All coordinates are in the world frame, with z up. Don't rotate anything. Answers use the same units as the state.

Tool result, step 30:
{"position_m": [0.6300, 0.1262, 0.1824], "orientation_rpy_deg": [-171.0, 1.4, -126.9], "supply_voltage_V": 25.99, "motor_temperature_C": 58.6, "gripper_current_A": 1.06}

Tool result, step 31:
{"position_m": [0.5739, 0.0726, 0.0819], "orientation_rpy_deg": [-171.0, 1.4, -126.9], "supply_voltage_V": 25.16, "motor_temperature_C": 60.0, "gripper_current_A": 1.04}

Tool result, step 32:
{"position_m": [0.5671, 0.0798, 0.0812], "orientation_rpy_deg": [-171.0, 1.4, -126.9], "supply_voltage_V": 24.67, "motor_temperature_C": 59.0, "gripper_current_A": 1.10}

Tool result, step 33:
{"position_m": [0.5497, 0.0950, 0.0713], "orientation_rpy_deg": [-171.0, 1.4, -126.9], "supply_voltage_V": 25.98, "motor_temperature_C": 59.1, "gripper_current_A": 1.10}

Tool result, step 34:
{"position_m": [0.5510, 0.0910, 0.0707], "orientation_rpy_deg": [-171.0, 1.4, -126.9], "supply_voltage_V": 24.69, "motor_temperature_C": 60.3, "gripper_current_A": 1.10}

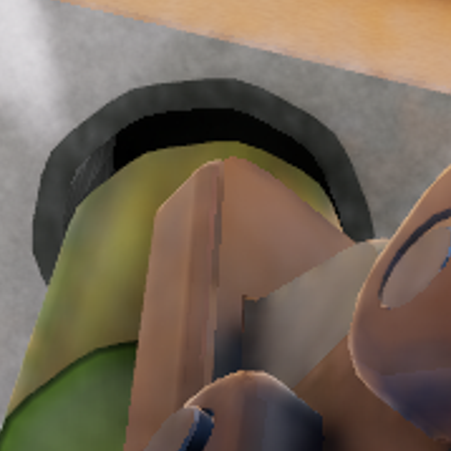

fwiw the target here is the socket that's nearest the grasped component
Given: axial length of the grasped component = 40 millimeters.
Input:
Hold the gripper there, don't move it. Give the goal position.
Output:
[0.5510, 0.0910, 0.0707]
